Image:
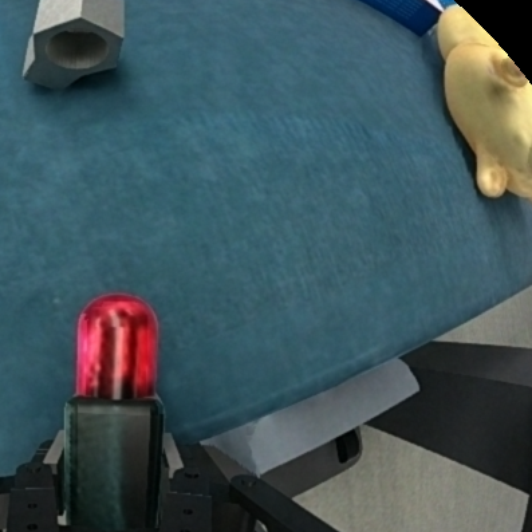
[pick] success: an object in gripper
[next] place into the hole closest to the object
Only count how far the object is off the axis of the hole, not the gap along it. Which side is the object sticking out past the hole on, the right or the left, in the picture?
right
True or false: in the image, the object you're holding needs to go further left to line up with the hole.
True
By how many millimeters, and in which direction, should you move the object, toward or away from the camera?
4.7 mm away from the camera
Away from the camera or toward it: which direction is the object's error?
Toward the camera.
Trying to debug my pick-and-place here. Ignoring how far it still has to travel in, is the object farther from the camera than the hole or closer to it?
Closer
